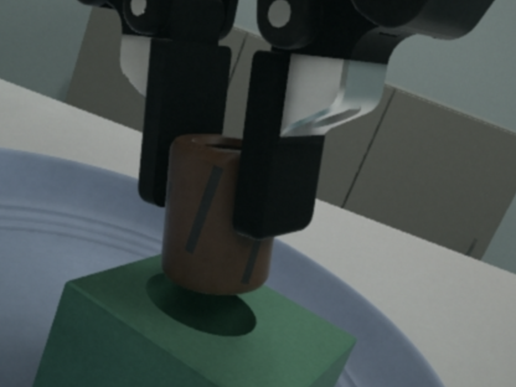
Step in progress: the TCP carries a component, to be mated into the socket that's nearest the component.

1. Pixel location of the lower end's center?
(214, 275)
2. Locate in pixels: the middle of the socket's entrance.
(201, 302)
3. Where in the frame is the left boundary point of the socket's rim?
(147, 280)
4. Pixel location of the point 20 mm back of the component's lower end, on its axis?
(222, 193)
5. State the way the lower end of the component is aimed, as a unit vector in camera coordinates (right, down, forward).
[-0.10, 0.96, 0.25]
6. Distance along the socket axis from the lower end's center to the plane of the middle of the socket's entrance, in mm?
7.0 mm
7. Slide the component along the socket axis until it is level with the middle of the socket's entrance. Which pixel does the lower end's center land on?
(204, 300)
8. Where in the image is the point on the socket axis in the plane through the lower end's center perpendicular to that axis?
(211, 276)
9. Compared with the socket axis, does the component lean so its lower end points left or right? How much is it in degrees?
14° right
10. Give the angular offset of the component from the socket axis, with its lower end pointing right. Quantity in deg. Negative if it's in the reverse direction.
14
